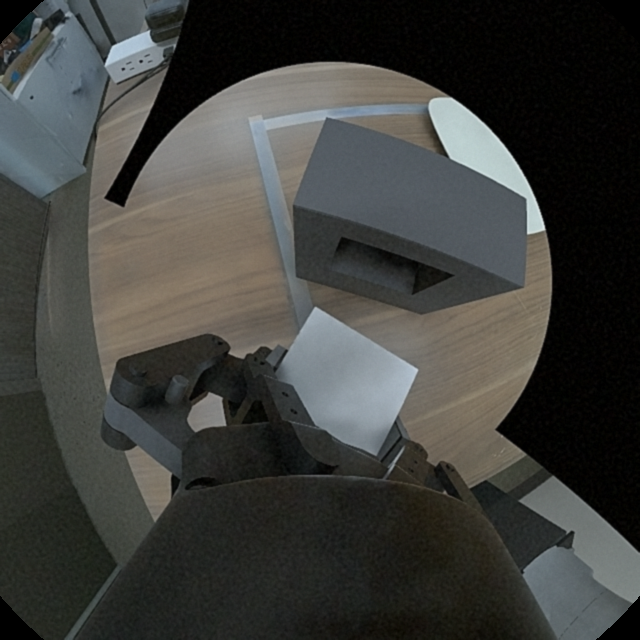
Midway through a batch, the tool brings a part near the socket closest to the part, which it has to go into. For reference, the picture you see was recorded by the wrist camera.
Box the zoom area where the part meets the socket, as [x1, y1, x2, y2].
[260, 150, 590, 480]
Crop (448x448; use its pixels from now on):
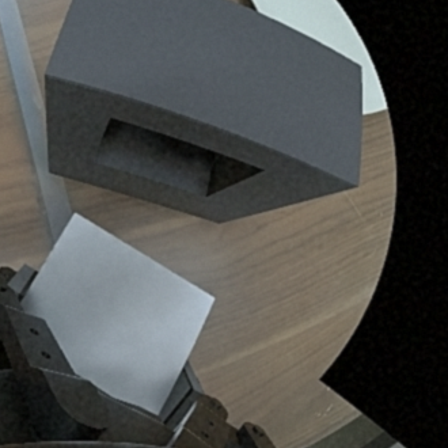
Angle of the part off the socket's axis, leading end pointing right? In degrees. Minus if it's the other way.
12
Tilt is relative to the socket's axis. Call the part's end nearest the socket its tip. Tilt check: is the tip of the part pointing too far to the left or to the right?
right
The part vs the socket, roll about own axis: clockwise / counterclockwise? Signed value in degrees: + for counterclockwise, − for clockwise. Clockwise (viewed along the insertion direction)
-3
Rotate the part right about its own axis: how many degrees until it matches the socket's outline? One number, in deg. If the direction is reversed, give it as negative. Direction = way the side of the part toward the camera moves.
-3
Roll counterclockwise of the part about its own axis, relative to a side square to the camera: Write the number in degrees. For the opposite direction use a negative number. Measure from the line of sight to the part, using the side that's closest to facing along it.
-11
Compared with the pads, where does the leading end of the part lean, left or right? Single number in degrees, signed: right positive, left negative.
0
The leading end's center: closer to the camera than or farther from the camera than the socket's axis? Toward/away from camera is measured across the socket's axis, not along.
farther
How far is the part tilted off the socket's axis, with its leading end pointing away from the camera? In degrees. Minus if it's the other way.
14
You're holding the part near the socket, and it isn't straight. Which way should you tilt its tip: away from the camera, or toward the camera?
toward
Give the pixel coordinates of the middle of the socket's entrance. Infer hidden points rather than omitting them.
(168, 164)
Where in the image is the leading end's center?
(124, 269)
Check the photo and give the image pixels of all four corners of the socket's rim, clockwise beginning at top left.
(110, 117), (265, 170), (206, 197), (92, 162)
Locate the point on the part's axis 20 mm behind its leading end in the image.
(103, 307)
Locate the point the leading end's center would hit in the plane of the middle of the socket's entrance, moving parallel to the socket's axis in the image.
(151, 164)
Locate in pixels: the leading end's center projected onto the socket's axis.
(140, 273)
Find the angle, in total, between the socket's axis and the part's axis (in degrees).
19
